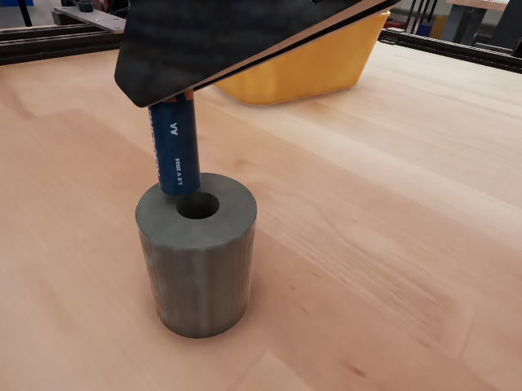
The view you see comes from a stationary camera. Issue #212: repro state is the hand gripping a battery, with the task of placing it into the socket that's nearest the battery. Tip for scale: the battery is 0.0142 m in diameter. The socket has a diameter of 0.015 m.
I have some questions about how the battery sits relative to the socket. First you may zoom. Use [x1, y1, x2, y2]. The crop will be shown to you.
[80, 110, 240, 270]
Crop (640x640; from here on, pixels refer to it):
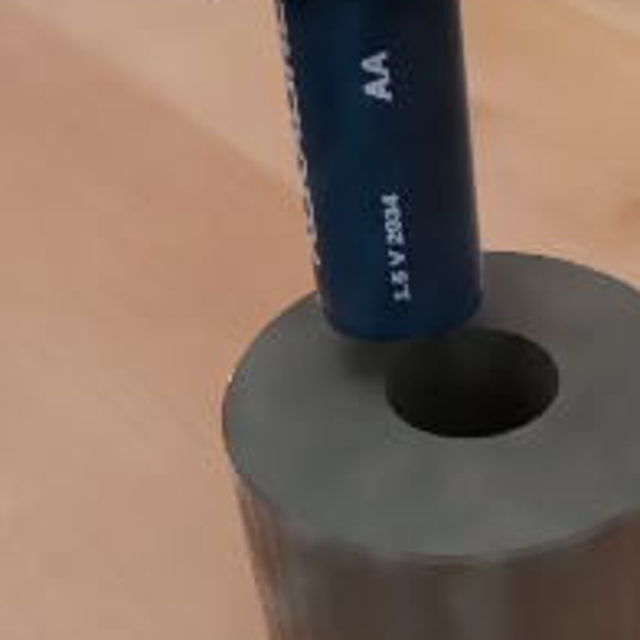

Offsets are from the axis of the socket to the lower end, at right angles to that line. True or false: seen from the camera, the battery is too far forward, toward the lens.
False
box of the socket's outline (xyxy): [383, 328, 559, 438]
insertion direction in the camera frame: [-0.08, 0.79, 0.61]
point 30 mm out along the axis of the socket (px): [454, 61]
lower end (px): [404, 310]
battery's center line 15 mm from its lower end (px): [385, 145]

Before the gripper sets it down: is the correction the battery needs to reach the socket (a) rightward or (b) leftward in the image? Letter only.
a

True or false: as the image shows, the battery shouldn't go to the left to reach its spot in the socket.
True
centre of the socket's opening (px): [472, 380]
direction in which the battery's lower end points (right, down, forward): [0.00, 0.90, 0.44]
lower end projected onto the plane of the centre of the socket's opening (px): [407, 341]

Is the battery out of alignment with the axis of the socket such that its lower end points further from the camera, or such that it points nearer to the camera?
nearer
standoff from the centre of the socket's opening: 4 mm
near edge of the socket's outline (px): [479, 438]

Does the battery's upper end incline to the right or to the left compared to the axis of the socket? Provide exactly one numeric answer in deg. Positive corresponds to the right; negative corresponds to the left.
-1
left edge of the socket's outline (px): [383, 387]
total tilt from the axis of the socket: 12°
